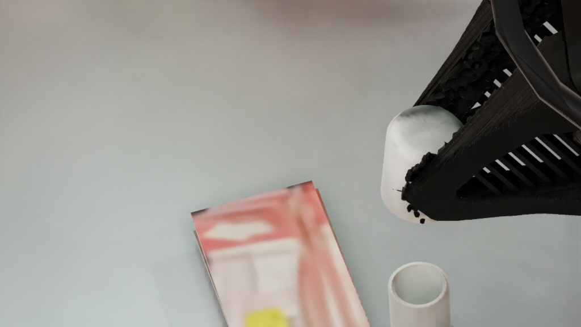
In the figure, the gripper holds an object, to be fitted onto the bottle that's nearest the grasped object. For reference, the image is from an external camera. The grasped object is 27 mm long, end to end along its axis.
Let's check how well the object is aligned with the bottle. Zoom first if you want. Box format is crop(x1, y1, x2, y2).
crop(260, 7, 580, 327)
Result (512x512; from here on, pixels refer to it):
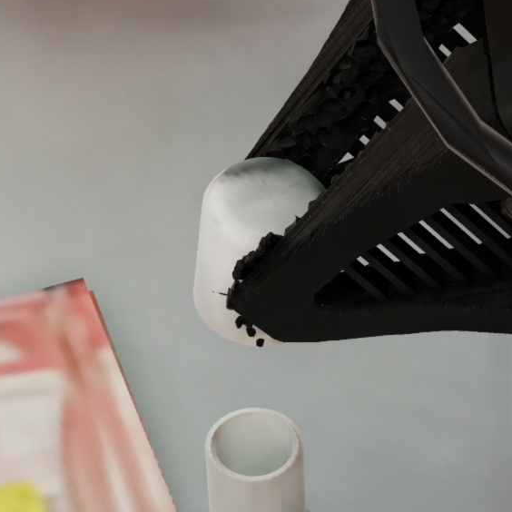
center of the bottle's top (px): (254, 445)
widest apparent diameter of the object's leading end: 128 px
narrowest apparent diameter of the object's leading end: 96 px
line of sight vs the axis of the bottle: 38.9°
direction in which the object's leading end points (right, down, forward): [-0.03, 0.66, 0.75]
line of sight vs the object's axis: 41.1°
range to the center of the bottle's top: 68.4 cm
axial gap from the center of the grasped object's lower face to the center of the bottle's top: 39.1 mm
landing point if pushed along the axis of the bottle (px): (264, 431)
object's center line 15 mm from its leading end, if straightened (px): (254, 242)

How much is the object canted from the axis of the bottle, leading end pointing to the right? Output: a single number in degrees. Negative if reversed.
-6.3

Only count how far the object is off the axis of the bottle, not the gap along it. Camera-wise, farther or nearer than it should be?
Farther

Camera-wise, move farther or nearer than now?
Nearer
